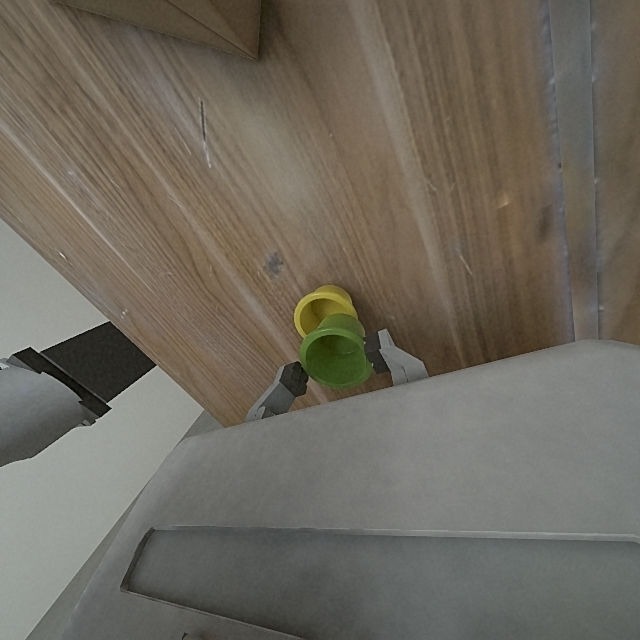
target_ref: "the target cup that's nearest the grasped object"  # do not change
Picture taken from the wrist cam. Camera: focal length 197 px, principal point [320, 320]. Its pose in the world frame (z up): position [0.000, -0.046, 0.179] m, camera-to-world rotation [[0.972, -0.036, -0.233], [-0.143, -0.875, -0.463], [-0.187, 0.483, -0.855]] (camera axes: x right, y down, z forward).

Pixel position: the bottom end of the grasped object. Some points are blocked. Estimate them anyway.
[341, 334]

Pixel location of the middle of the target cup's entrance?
[324, 322]

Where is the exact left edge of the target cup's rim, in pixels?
[299, 316]

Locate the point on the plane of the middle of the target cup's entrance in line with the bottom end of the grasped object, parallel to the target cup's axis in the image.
[341, 331]

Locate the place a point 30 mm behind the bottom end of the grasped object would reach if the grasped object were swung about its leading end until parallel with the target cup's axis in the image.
[337, 357]

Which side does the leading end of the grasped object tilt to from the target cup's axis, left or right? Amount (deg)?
Right, 2 degrees

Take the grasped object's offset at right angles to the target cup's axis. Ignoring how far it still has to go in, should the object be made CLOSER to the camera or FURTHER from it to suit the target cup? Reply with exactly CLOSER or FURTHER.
CLOSER

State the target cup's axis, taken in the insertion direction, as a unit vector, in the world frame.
[0.00, 0.00, -1.00]
